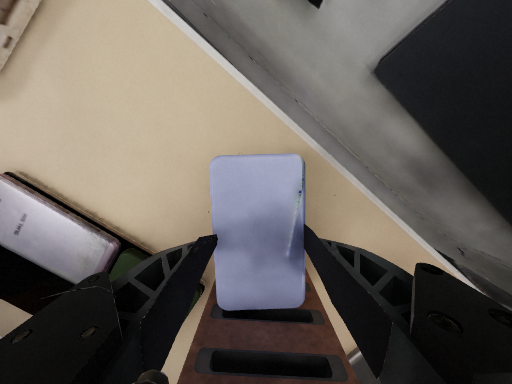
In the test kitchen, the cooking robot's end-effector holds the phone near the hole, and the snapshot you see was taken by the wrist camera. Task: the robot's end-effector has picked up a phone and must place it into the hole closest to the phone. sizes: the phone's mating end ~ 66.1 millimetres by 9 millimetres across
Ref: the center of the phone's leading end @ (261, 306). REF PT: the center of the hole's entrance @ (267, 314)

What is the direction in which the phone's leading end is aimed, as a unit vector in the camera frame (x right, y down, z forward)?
[0.03, 0.99, 0.11]
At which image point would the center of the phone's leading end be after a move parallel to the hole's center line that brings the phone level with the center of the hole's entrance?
(260, 309)
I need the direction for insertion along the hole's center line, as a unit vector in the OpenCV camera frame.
[-0.06, 0.98, 0.17]
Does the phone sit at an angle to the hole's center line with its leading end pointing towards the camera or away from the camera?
Towards
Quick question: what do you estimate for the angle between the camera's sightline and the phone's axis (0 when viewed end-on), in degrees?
49°
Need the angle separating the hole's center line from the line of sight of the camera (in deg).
45°
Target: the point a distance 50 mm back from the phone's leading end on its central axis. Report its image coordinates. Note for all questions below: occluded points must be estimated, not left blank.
(259, 243)
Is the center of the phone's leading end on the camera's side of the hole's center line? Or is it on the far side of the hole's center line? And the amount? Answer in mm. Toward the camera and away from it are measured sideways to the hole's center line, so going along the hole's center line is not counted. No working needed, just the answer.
Far side, 4 mm
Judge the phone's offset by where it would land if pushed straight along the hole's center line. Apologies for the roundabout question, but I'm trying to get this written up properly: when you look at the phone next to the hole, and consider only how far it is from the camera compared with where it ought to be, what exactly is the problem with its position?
It's too far from the camera
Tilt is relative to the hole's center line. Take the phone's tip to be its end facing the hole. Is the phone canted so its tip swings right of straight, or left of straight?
Right
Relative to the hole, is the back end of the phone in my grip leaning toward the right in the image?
No
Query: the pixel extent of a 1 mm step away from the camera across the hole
1.2
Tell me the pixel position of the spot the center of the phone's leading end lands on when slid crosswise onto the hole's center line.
(267, 311)
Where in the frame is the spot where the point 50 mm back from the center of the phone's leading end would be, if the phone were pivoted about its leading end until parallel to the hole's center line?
(265, 245)
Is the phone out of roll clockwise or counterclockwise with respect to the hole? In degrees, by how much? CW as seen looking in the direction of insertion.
Counterclockwise, 1°
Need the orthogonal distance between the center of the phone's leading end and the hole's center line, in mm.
6 mm
